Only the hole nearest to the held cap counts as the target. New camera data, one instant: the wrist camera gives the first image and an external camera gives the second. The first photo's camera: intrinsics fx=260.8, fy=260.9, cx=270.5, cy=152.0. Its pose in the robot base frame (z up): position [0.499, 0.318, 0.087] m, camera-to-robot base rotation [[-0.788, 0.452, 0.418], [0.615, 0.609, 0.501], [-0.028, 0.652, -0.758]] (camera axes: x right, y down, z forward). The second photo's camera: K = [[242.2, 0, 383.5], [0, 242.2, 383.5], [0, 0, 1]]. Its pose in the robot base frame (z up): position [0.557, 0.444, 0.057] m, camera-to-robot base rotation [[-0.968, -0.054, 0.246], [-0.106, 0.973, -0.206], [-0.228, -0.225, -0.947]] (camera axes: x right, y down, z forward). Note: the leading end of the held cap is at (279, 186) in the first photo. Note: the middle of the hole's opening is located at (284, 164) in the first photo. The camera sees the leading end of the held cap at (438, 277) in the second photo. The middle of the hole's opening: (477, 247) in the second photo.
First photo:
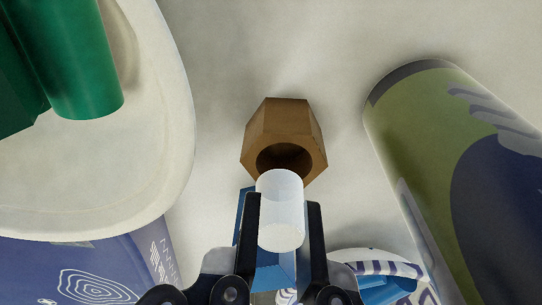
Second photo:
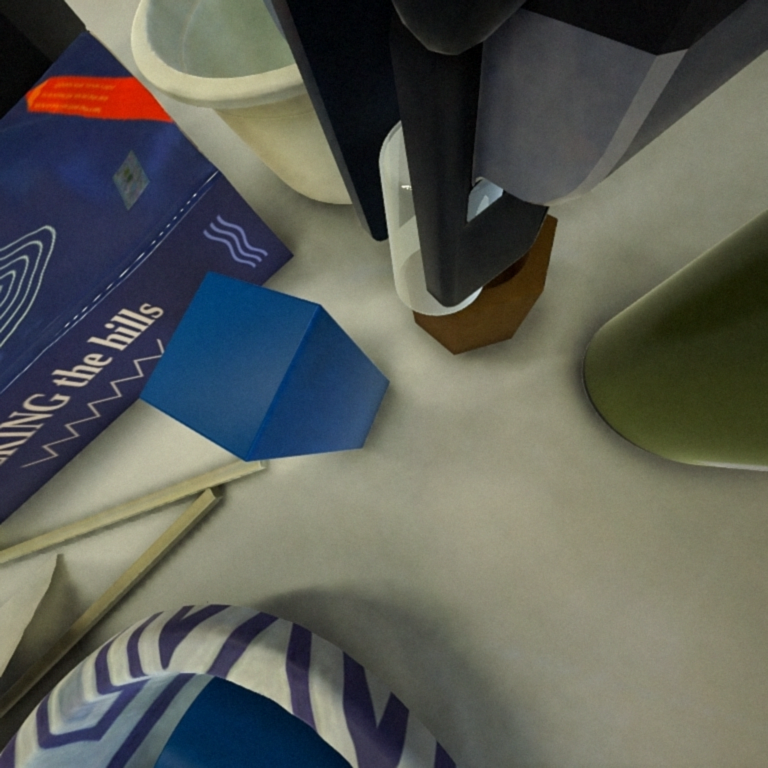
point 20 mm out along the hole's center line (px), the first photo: (284, 196)
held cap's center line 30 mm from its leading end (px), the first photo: (279, 236)
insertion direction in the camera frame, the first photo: [0.03, -0.65, 0.76]
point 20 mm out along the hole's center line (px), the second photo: (490, 173)
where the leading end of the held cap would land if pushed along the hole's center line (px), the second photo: (438, 280)
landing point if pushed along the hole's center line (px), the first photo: (279, 184)

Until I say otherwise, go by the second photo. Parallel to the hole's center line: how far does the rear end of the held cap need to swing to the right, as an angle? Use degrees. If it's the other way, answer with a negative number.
-3

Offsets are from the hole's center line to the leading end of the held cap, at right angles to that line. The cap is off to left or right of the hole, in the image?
Left

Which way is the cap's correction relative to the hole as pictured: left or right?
Right

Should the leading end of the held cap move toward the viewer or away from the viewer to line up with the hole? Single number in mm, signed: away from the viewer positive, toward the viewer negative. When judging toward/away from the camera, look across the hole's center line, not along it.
10

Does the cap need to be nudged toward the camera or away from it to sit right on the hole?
Away from it

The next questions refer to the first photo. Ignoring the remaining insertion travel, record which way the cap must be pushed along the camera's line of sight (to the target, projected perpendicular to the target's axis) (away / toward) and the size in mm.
Toward, 14 mm

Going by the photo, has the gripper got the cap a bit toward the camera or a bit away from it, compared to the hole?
A bit away from the camera, 14 mm.
